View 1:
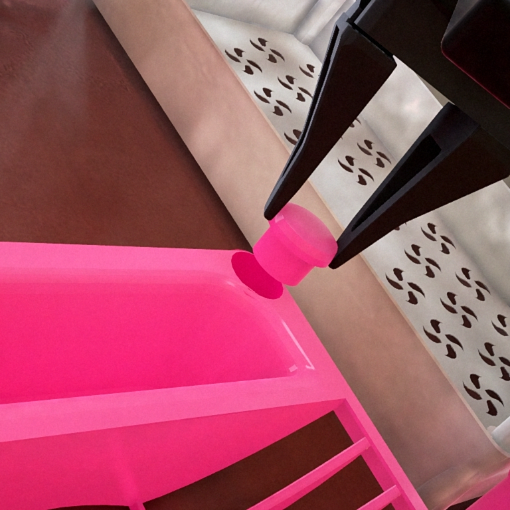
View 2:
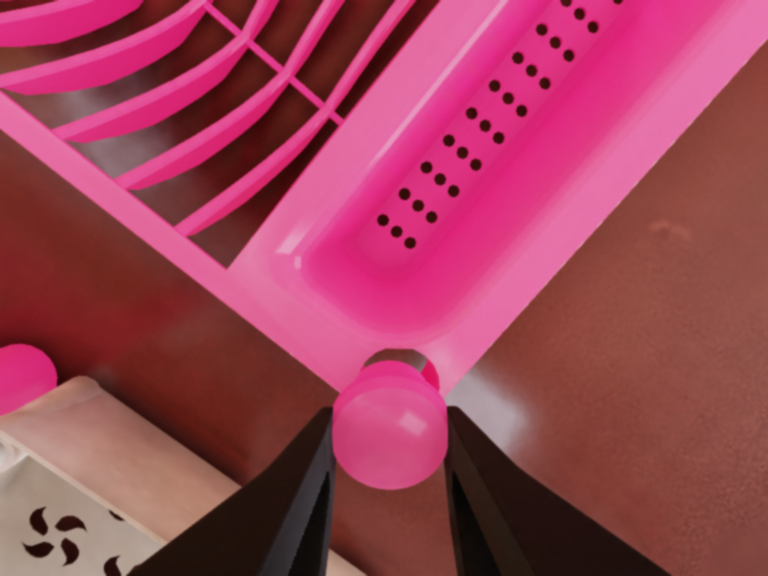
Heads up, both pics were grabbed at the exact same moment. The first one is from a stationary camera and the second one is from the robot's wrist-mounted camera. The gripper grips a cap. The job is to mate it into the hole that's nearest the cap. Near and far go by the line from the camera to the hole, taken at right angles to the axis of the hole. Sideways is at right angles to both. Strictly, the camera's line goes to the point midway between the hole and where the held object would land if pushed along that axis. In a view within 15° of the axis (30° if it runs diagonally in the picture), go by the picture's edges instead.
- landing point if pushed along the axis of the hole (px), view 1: [262, 279]
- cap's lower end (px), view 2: [389, 397]
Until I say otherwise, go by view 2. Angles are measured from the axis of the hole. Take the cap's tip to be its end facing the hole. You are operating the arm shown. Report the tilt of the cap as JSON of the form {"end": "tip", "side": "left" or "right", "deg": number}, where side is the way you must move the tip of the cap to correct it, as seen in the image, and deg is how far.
{"end": "tip", "side": "left", "deg": 2}
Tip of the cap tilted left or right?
Right
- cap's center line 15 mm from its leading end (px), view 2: [389, 428]
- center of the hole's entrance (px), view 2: [398, 385]
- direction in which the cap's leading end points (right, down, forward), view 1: [-0.60, 0.69, 0.40]
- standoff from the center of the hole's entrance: 8.7 mm
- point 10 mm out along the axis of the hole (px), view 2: [400, 399]
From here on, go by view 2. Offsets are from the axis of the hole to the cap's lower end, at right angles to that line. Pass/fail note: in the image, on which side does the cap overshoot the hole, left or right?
Left
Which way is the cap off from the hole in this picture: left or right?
left
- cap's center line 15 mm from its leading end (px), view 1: [300, 236]
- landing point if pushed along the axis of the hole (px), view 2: [388, 385]
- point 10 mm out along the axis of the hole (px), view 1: [272, 258]
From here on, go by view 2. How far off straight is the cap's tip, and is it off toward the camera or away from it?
6°, toward the camera
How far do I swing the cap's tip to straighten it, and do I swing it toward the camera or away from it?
6°, away from the camera
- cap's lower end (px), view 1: [276, 264]
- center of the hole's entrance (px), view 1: [257, 275]
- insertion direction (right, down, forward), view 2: [-0.02, -0.16, 0.99]
